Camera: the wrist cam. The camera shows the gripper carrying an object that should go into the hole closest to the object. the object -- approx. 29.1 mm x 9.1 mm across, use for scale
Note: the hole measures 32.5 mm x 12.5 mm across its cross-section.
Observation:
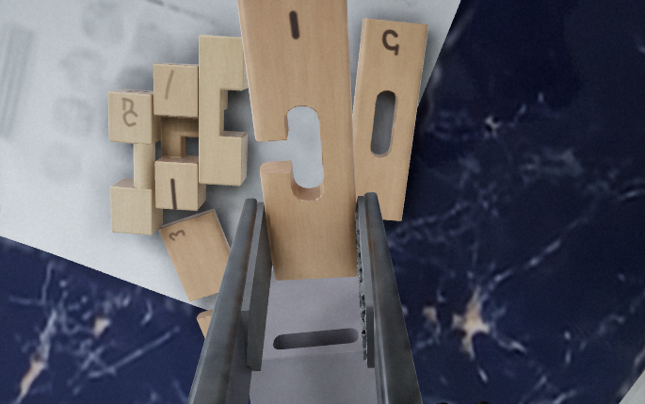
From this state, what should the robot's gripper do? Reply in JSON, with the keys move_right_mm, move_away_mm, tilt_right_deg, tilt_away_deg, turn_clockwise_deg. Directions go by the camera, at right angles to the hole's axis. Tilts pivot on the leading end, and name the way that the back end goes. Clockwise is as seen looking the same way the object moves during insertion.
{"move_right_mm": -3.3, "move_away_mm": 14.6, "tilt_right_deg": -1, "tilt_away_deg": 14, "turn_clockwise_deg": -1}
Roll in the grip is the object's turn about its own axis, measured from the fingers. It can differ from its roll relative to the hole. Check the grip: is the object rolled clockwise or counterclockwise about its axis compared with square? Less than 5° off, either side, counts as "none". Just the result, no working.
none
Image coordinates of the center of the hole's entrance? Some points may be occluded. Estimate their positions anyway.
[315, 338]
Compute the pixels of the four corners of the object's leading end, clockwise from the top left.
[275, 266], [358, 262], [359, 277], [273, 281]
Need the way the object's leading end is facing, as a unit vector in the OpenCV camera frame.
[0.07, 0.86, 0.51]
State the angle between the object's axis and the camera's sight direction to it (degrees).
55.2°
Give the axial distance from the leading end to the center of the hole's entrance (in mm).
32.1 mm
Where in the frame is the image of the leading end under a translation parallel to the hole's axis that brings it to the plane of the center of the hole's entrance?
[326, 356]
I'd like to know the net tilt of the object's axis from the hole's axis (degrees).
14.5°
